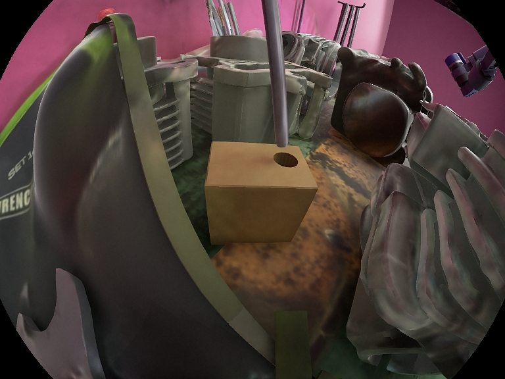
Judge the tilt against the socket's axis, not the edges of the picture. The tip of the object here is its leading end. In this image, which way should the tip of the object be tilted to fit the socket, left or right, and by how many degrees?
Left, 13 degrees
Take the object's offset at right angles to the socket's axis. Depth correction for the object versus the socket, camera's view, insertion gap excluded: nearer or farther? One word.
farther
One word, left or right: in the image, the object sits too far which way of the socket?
left
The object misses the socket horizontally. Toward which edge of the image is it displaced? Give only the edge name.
left
